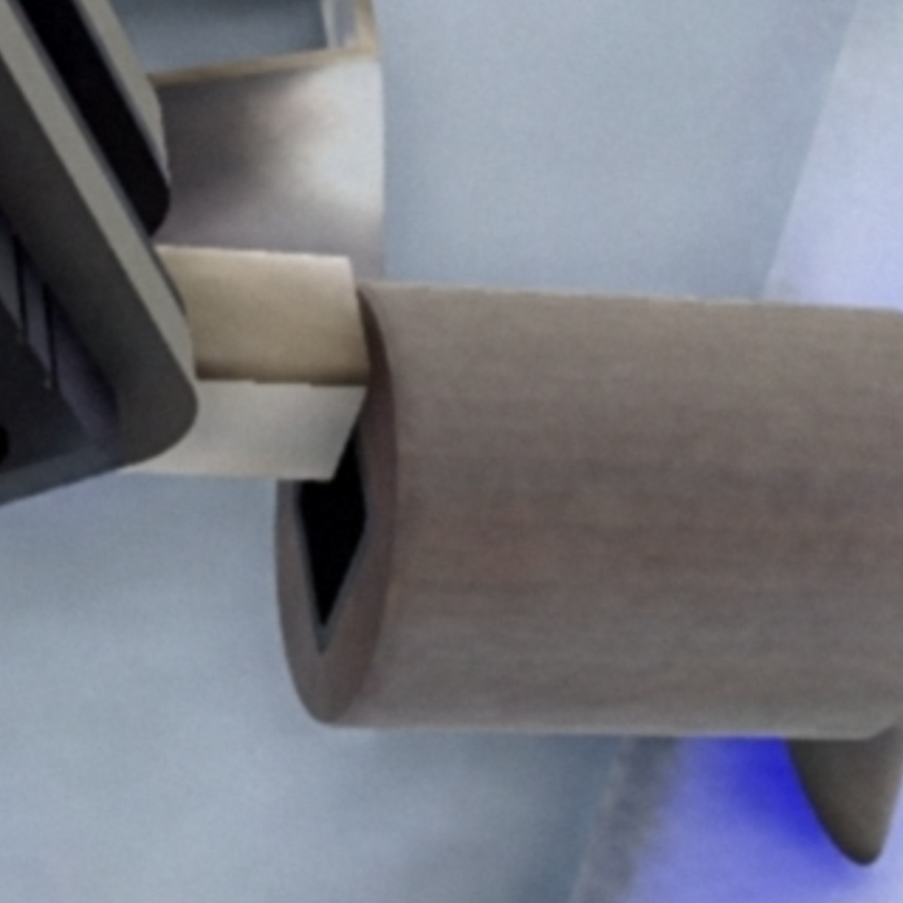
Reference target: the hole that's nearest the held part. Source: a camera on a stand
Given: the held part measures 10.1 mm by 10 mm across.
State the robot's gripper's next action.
Move the held part 8.2 mm down in the image and 1.3 mm farther from the camera. Then slide it straight in.

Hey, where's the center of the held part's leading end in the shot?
x=337, y=370

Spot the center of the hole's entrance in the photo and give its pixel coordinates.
x=331, y=506

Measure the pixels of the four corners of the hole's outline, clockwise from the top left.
x=341, y=374, x=368, y=520, x=322, y=635, x=297, y=493

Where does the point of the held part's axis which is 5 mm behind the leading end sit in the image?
x=258, y=366

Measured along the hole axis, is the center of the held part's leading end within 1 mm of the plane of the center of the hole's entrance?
yes

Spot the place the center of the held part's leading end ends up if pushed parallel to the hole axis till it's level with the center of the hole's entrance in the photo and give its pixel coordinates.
x=344, y=370
